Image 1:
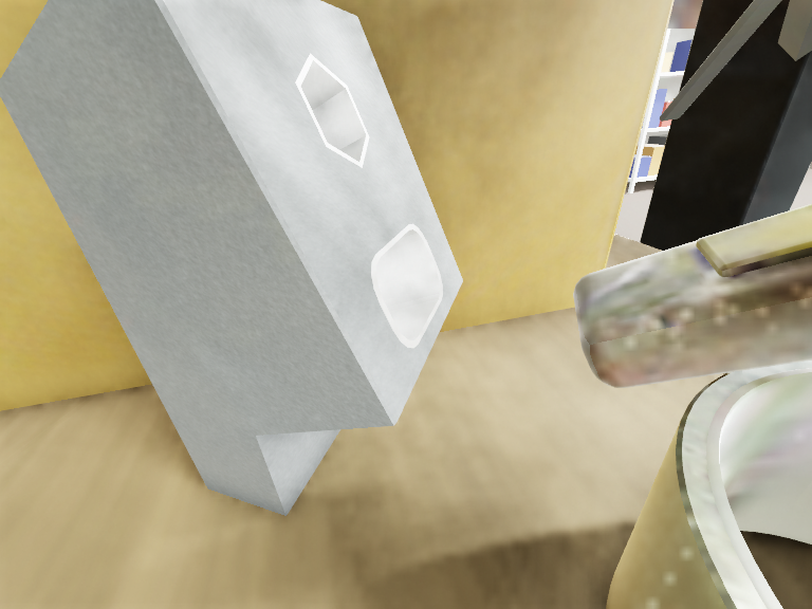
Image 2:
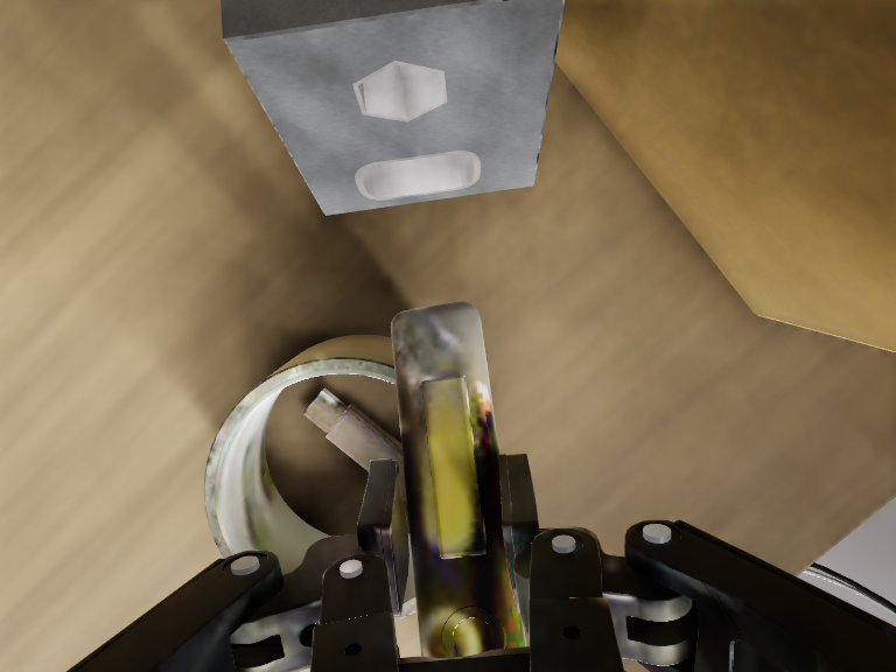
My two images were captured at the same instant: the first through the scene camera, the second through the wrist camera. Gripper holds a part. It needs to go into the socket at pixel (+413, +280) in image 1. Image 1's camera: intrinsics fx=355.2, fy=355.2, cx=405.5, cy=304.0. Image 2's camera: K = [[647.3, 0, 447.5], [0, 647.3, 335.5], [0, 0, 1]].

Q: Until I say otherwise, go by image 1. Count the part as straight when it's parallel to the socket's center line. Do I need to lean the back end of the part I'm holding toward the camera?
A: No.
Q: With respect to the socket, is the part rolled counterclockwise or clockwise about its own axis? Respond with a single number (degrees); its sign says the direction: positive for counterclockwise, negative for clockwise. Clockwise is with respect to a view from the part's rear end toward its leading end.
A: 7
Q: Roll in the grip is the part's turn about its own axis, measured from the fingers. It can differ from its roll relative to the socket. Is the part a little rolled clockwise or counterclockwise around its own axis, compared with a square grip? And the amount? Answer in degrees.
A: Counterclockwise, 7°
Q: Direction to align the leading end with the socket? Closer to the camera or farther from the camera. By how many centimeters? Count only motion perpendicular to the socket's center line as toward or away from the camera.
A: Closer, 0.77 cm
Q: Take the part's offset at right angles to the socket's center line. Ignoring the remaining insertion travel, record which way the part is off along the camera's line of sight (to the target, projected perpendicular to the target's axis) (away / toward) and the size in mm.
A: Away, 7.7 mm
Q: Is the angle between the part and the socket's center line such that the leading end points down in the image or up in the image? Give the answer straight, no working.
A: Down
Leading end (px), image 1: (581,331)
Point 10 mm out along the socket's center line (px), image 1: (453,269)
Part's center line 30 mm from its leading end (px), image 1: (777,286)
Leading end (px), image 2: (434,309)
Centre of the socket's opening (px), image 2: (418,177)
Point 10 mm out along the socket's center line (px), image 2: (423,211)
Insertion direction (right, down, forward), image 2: [-0.13, -0.96, 0.23]
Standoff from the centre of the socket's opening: 3.11 cm
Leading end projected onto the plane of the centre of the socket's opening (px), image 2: (421,209)
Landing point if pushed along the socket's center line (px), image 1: (444,354)
